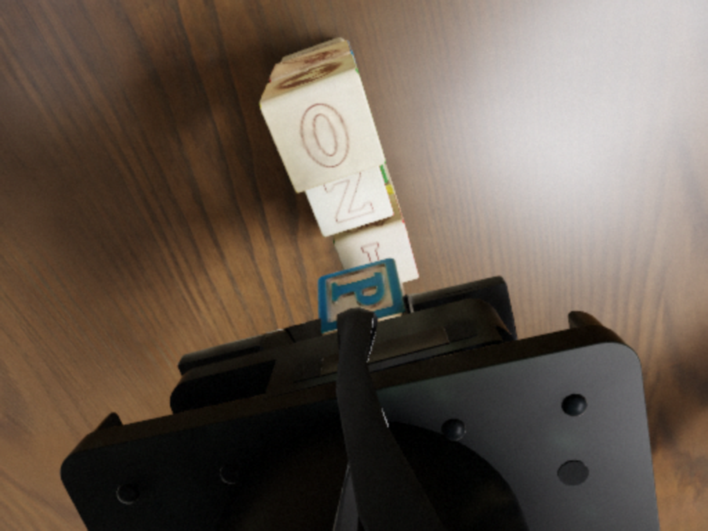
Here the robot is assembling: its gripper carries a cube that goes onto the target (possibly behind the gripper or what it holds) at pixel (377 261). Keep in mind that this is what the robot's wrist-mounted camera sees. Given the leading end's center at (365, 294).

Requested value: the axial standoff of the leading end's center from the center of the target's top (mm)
20
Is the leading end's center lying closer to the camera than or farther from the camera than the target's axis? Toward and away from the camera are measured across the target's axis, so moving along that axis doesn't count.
Farther
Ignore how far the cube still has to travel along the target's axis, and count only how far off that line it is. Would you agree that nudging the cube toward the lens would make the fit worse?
No
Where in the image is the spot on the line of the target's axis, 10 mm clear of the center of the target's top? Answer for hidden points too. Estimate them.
(379, 274)
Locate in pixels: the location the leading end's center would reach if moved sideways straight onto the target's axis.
(382, 287)
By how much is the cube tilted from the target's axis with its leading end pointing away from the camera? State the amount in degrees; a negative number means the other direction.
-8
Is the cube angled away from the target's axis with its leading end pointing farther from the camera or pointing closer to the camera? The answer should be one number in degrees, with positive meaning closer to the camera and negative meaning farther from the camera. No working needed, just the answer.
8
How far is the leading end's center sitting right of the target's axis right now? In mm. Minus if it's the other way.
-7
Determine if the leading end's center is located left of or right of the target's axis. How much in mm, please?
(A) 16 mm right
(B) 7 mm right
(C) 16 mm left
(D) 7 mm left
D
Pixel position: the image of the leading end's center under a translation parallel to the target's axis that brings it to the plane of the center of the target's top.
(362, 267)
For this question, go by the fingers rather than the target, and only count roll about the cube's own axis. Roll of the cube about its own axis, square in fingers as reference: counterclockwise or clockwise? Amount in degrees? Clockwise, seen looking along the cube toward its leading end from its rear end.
2 deg counterclockwise
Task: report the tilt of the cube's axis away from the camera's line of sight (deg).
43
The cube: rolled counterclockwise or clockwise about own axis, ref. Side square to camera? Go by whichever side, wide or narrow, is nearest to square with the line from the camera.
Counterclockwise
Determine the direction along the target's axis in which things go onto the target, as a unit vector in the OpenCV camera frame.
[-0.06, -0.52, 0.85]
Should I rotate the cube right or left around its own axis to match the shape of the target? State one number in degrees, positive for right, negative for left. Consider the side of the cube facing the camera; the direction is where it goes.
0
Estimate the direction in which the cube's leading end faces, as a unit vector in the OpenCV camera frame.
[-0.07, -0.63, 0.77]
